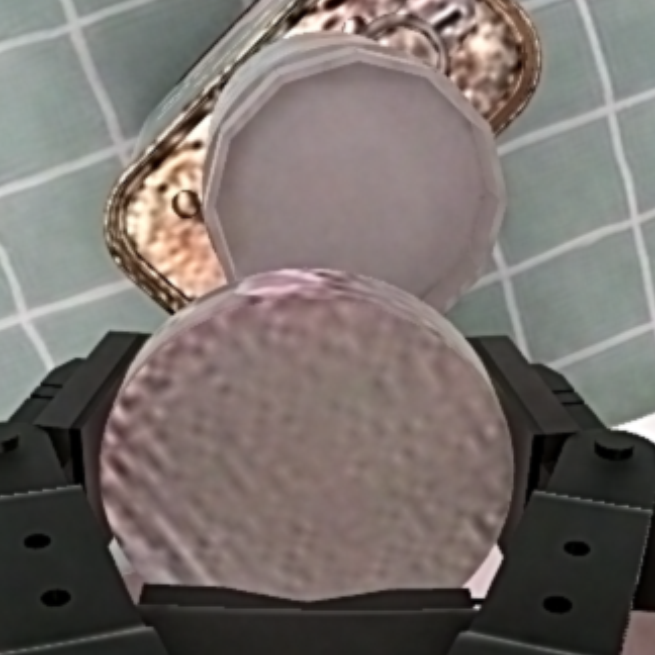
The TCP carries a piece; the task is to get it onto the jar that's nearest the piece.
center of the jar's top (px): (359, 206)
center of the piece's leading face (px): (306, 452)
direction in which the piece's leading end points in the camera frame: [0.04, -0.25, 0.97]
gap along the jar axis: 29 mm
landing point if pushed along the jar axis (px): (288, 367)
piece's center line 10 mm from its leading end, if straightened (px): (314, 490)

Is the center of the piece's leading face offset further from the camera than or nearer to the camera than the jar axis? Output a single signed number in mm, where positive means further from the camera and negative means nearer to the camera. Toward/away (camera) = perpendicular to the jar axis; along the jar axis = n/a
+22

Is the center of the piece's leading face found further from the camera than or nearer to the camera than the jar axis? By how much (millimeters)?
22 mm further

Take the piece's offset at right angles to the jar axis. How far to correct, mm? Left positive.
-20 mm

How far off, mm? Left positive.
20 mm

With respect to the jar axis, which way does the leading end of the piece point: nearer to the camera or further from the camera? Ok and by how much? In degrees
3° further

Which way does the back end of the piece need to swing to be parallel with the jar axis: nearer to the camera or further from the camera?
further
